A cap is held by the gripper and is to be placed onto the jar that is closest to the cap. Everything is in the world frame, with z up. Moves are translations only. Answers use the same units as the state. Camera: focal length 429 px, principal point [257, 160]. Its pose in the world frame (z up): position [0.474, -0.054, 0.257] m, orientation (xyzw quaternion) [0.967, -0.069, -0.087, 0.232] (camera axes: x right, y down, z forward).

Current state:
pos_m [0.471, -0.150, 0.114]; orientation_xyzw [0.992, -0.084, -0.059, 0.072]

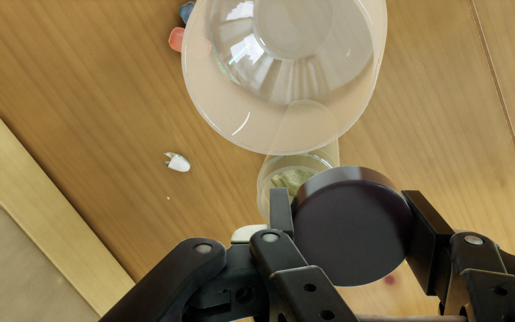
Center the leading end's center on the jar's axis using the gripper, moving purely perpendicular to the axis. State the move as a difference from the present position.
[-0.022, -0.014, 0.000]
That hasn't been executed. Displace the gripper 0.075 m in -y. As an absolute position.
[0.471, -0.225, 0.114]
